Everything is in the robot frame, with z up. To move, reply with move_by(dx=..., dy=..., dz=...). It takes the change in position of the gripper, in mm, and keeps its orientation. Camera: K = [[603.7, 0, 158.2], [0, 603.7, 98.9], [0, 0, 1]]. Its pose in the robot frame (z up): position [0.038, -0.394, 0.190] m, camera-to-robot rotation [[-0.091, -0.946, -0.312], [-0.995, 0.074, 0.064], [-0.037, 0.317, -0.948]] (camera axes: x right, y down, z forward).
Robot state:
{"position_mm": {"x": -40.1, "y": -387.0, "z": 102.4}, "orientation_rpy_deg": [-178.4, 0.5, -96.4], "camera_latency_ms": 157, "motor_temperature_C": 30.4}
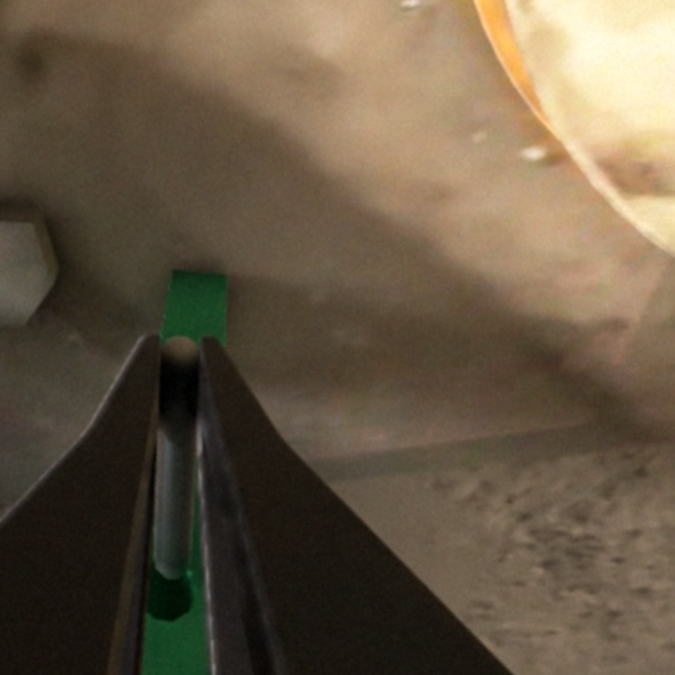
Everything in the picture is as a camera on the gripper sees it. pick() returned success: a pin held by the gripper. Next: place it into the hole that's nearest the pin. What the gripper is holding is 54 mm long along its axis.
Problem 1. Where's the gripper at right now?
{"x": -40.1, "y": -387.0, "z": 102.4}
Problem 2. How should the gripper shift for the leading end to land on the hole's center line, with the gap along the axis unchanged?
move_by(dx=0.1, dy=1.0, dz=3.1)
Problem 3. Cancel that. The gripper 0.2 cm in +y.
move_by(dx=0.0, dy=2.0, dz=0.0)
